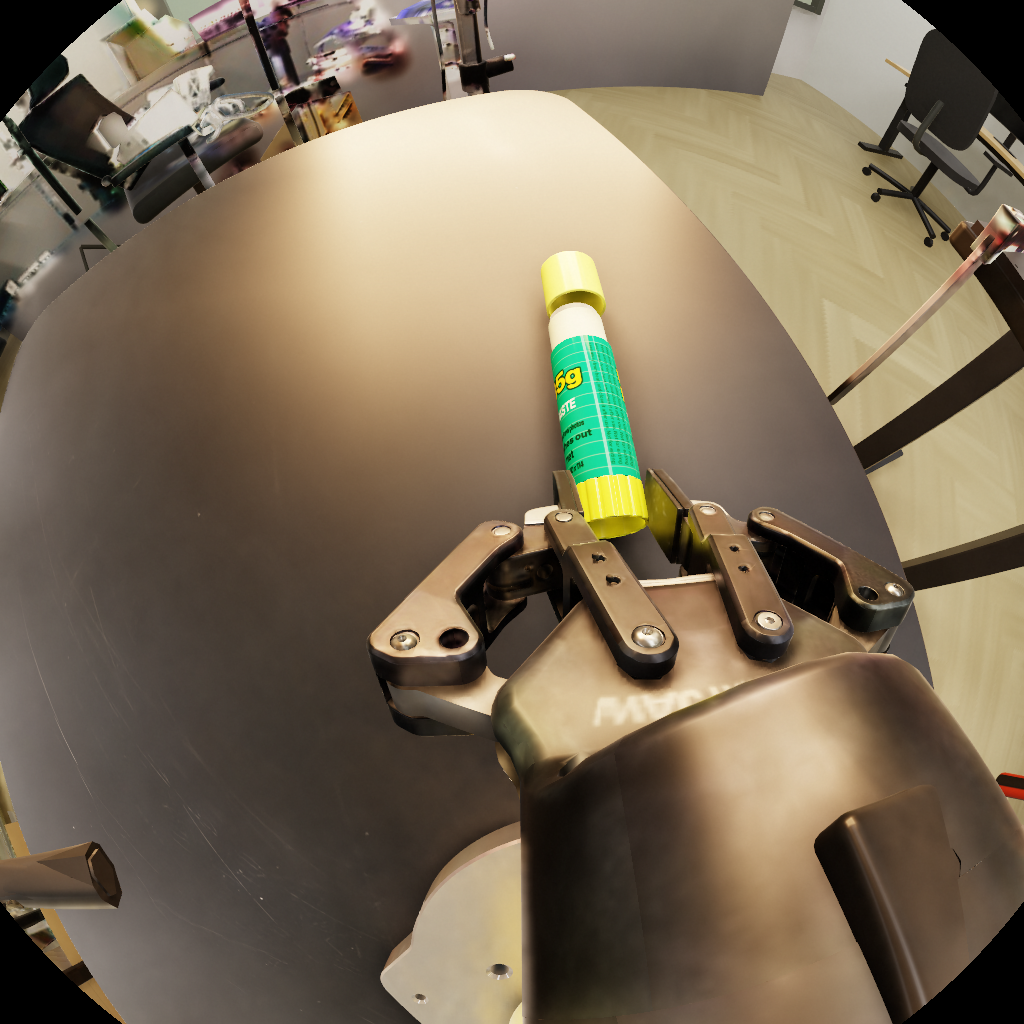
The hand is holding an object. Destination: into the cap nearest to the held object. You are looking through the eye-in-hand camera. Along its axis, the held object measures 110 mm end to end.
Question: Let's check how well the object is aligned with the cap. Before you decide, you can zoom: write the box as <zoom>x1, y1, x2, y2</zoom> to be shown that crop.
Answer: <zoom>400, 270, 690, 560</zoom>
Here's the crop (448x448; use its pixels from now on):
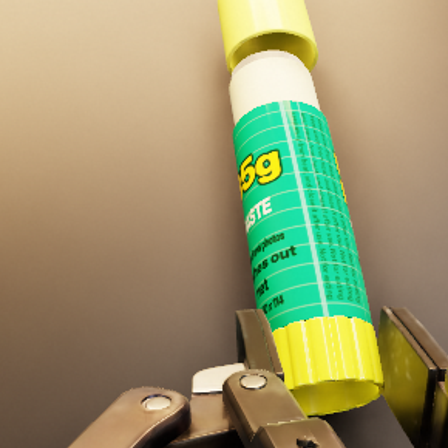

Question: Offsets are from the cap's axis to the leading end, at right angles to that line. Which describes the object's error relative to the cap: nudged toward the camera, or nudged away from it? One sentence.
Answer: It's nudged away from the camera.

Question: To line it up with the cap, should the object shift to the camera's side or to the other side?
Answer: the camera's side

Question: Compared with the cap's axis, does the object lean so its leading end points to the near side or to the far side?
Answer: Far side

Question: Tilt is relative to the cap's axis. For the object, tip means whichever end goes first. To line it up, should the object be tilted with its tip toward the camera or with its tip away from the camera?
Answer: Tilt it 4.5° with its tip toward the camera.

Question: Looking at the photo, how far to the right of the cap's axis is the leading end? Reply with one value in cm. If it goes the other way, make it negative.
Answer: -0.24

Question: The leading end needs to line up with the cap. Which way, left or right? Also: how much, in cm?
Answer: Right, 0.24 cm

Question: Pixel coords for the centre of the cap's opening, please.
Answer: [272, 60]

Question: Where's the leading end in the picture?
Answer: [268, 75]

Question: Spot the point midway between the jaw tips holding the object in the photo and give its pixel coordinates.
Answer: [319, 344]

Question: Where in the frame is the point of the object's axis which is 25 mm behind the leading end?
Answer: [280, 133]

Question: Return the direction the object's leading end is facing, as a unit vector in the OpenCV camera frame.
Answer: [-0.07, -0.94, 0.34]

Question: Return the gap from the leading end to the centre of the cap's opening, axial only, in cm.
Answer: 0.38 cm

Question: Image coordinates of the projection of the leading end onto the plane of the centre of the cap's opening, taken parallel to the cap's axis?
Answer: [266, 67]
